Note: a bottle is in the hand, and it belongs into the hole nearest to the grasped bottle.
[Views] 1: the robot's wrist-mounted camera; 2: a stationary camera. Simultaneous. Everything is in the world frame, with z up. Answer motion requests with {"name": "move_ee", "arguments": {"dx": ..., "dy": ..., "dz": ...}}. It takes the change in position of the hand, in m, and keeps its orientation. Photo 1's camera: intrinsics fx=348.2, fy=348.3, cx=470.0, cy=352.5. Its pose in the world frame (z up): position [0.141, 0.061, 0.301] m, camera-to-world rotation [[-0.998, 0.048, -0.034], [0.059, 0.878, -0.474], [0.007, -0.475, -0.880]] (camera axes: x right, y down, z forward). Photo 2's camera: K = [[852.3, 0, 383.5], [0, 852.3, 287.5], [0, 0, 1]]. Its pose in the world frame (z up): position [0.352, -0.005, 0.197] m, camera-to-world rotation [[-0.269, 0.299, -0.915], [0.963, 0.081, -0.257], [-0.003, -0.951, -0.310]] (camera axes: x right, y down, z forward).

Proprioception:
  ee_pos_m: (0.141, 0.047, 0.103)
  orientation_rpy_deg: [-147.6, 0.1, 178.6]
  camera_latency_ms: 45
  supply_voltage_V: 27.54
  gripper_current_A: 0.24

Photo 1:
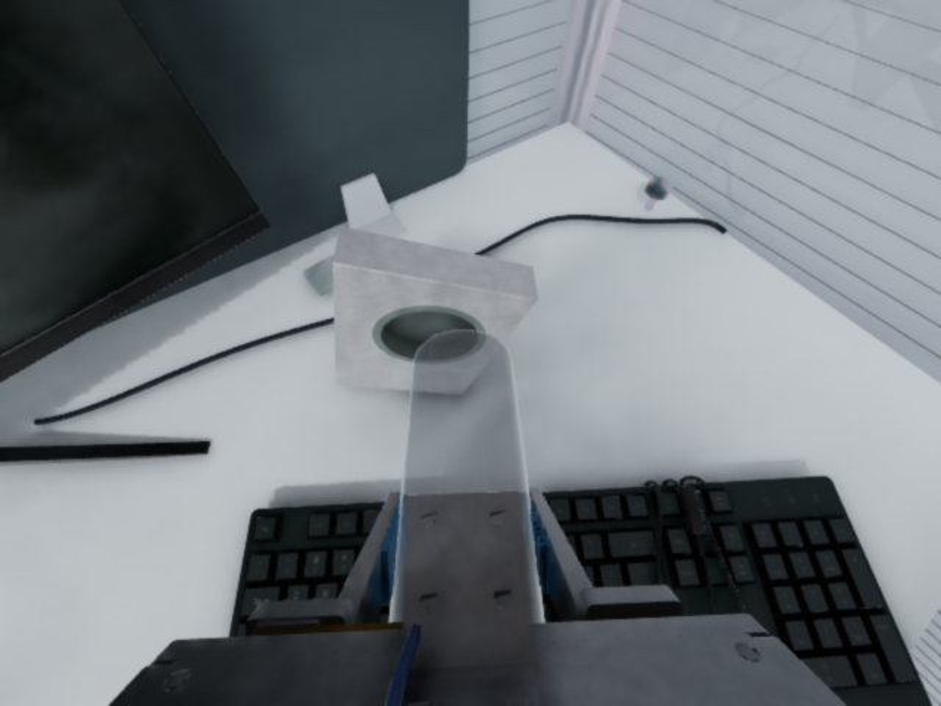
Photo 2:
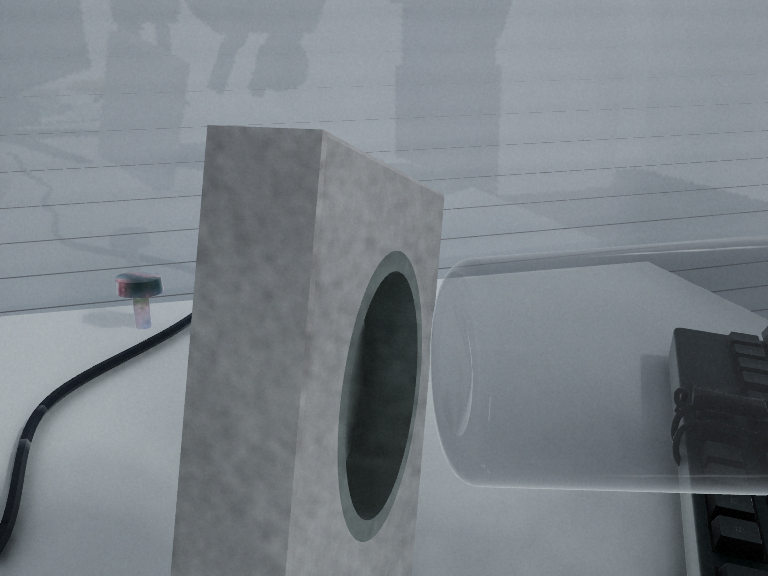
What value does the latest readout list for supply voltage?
27.54 V
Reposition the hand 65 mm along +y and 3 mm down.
{"name": "move_ee", "arguments": {"dx": 0.000, "dy": 0.065, "dz": -0.003}}
